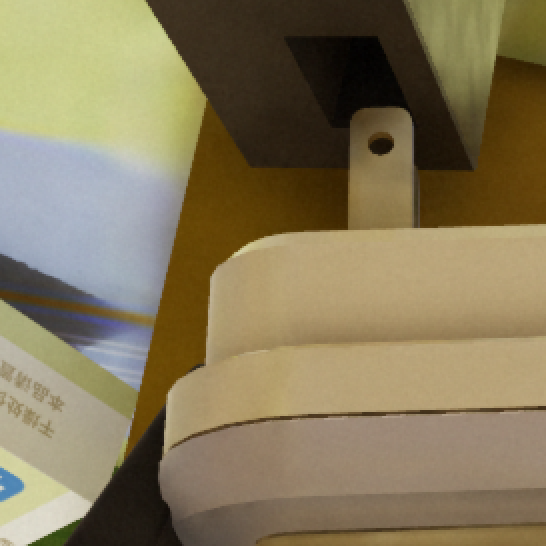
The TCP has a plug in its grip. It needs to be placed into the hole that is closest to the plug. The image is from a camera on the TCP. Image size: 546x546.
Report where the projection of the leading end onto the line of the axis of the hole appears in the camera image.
(346, 117)
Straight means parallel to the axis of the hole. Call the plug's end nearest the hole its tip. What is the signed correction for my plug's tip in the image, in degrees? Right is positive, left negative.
10°
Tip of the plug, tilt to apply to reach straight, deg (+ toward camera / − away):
-2°
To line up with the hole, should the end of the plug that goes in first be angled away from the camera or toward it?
away
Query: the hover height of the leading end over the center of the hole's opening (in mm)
4
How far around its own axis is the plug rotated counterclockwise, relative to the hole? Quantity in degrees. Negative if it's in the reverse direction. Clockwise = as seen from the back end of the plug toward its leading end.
-11
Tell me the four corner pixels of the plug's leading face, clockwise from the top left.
(351, 108), (411, 106), (418, 165), (362, 166)
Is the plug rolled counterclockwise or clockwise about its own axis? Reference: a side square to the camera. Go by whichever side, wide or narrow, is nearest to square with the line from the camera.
counterclockwise
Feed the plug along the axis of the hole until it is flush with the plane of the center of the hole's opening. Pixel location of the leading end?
(392, 105)
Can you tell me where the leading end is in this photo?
(386, 137)
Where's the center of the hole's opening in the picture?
(353, 84)
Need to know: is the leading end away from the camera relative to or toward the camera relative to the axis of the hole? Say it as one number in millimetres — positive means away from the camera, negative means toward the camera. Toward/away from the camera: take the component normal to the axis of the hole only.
+3
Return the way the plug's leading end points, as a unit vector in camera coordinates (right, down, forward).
[-0.04, -0.88, 0.48]
